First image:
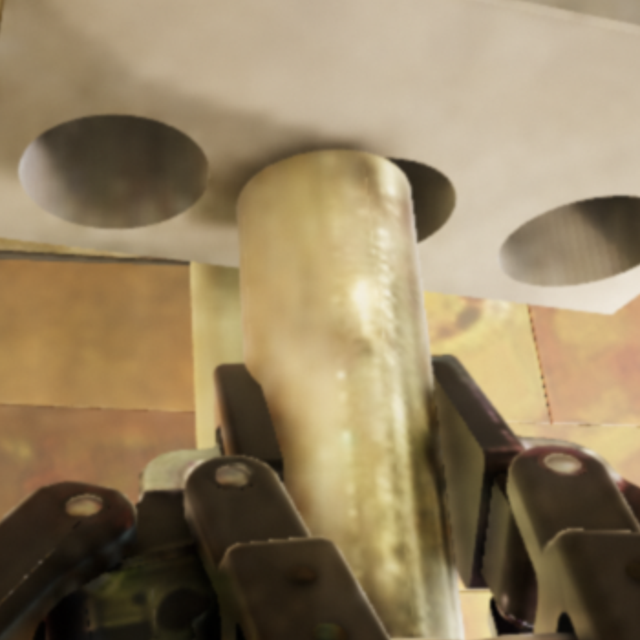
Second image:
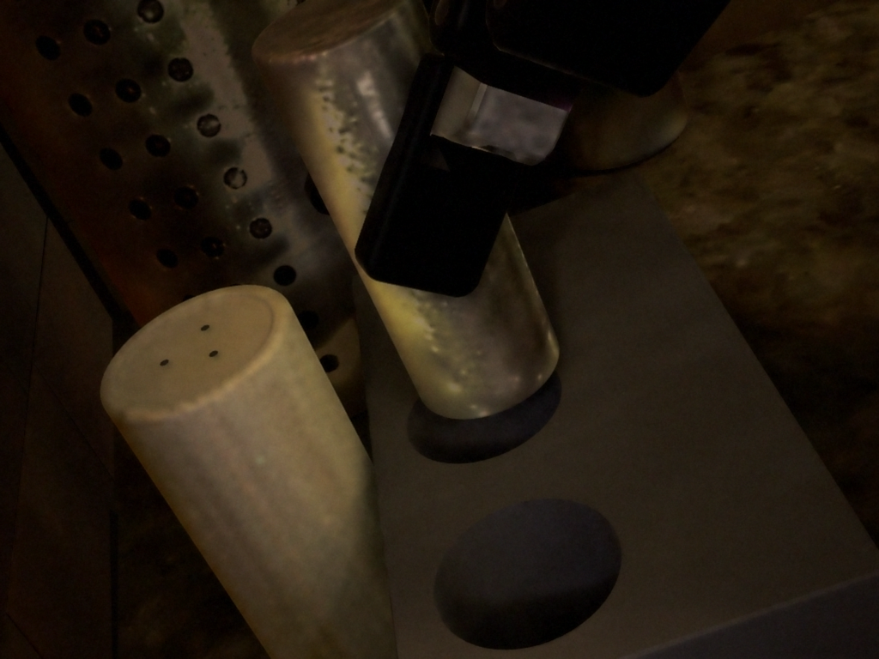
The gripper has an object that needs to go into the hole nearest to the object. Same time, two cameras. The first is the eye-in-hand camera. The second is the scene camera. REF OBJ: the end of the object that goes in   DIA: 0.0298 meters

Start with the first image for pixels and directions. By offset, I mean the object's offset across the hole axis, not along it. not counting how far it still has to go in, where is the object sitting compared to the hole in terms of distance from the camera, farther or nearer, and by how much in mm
nearer, 7.2 mm
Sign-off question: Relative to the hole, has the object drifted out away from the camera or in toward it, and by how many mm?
In toward the camera, 7.2 mm
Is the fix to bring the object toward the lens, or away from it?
Away from the lens, 7.2 mm.
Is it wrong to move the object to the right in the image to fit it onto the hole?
No
